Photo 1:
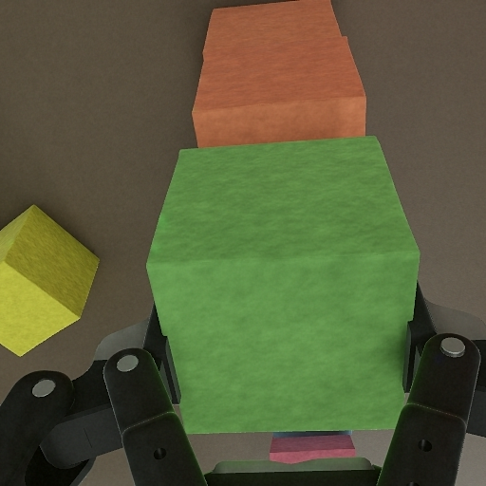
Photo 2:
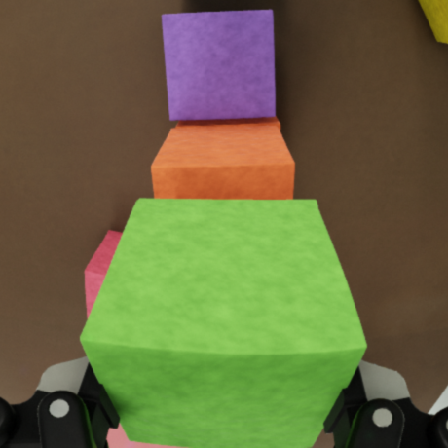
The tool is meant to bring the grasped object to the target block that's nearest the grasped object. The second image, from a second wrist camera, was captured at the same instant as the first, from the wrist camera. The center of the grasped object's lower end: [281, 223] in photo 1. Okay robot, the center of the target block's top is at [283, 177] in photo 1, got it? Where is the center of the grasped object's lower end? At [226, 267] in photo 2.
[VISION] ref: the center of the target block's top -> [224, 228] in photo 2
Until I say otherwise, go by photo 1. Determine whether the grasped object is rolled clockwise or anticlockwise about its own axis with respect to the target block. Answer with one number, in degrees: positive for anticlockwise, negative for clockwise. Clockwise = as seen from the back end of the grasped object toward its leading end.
-1
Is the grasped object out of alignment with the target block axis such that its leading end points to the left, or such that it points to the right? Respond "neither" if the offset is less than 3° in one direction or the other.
neither
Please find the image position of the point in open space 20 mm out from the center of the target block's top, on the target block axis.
[284, 208]
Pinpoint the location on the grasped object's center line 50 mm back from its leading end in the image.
[286, 324]
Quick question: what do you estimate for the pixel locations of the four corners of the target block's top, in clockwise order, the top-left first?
[189, 110], [367, 94], [364, 235], [215, 245]
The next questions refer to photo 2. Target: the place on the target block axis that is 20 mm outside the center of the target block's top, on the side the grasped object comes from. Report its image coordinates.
[224, 253]
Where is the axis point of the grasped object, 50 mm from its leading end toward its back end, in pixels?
[222, 379]
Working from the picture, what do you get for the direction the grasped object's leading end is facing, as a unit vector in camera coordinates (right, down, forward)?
[0.08, -0.43, 0.90]
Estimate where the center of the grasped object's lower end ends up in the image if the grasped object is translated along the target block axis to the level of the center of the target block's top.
[226, 228]
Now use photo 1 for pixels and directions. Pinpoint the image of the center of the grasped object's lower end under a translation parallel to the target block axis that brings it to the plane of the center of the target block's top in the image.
[280, 177]
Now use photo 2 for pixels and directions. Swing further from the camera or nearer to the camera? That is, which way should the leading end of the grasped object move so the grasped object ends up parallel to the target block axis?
further
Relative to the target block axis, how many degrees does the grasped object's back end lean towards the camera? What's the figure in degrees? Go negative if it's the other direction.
-4
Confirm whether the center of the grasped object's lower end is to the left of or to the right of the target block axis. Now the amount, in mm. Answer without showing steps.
right, 1 mm
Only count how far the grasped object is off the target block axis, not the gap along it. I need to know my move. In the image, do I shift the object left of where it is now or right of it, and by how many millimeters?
Left of it, 1 mm
